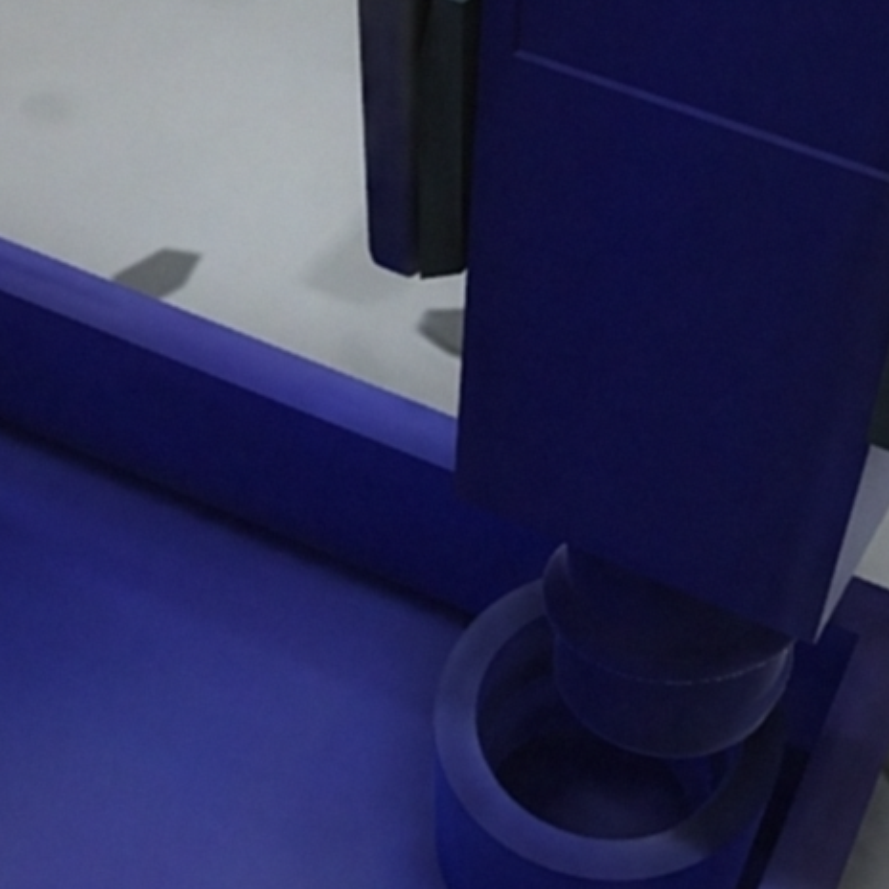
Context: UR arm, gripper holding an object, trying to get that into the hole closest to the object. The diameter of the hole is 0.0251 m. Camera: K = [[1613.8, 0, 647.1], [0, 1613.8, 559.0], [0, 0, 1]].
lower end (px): (664, 675)
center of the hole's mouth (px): (611, 715)
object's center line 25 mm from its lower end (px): (705, 466)
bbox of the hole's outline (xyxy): [475, 601, 744, 839]
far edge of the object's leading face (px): (678, 598)
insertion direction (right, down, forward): [-0.10, 0.56, 0.82]
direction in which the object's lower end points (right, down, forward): [-0.13, 0.72, 0.68]
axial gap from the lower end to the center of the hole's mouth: 4.2 mm
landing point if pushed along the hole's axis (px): (659, 698)
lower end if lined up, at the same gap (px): (615, 692)
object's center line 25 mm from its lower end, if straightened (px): (699, 516)
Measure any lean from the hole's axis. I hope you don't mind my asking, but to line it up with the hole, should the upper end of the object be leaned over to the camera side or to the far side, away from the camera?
Camera side
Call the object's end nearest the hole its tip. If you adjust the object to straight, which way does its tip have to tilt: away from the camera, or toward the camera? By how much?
Away from the camera, 13 degrees
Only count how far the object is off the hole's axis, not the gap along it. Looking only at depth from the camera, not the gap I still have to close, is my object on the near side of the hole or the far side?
It's on the far side.
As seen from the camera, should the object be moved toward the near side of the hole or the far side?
near
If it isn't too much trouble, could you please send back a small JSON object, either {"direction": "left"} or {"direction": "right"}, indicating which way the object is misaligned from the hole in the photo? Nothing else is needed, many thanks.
{"direction": "right"}
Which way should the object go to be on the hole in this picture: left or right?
left
